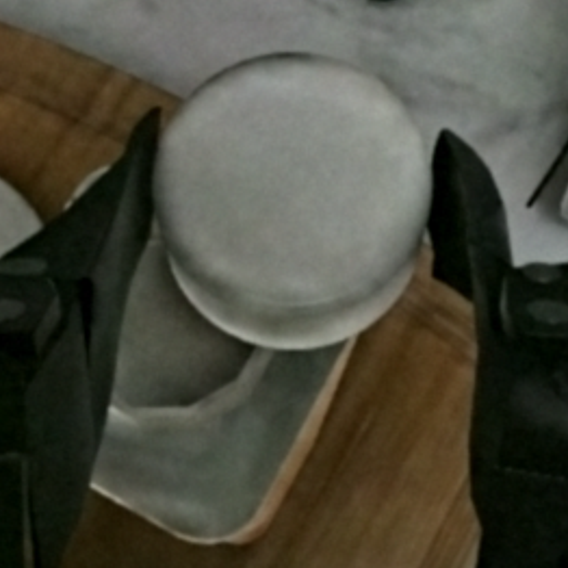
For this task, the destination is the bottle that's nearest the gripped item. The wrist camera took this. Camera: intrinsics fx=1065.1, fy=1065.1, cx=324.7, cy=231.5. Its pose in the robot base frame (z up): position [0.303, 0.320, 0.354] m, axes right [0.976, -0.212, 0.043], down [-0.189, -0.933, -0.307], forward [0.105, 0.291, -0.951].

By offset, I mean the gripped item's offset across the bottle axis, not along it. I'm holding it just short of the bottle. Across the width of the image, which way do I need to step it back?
To the left.

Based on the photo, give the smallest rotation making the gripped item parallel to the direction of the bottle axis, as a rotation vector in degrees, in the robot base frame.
[0, 1, 0]

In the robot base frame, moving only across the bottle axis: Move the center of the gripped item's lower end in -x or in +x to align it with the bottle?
-x

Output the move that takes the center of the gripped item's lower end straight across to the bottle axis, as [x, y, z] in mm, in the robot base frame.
[-23.5, -8.3, 0.0]

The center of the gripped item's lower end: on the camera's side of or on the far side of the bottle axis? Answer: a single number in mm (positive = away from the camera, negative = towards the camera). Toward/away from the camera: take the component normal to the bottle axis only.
9

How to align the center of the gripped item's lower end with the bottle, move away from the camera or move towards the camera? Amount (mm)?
Towards, 9 mm

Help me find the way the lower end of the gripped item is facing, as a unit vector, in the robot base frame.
[0.01, -0.01, -1.00]
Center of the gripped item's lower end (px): (294, 224)
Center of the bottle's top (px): (163, 306)
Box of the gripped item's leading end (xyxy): [166, 107, 420, 350]
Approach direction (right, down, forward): [-0.04, 0.31, 0.95]
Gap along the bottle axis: 4 mm
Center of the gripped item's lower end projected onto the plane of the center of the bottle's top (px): (293, 231)
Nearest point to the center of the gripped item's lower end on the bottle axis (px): (161, 300)
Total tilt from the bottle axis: 0.7°
